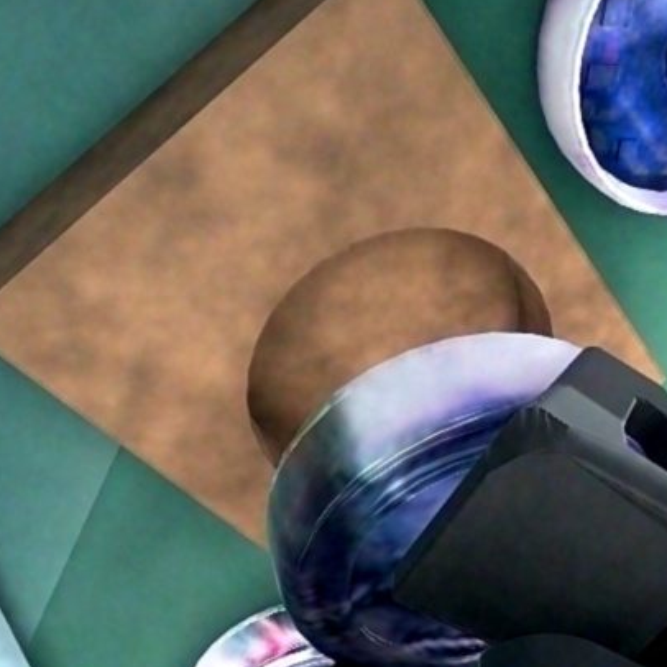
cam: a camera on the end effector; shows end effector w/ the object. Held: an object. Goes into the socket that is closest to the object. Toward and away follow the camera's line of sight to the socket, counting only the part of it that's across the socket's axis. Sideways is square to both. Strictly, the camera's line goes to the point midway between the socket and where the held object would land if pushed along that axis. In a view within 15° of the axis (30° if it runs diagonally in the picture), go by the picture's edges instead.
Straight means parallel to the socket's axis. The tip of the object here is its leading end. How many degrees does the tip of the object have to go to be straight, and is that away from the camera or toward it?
6°, away from the camera
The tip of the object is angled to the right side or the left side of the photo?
It is angled to the right side.
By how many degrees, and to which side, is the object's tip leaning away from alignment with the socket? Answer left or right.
8 degrees, right
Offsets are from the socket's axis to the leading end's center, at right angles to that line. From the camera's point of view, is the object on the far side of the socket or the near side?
The near side
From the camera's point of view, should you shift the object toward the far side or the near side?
The far side
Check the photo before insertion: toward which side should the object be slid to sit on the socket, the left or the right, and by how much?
The right, 2 mm
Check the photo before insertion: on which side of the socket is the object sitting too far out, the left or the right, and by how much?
The left, 2 mm
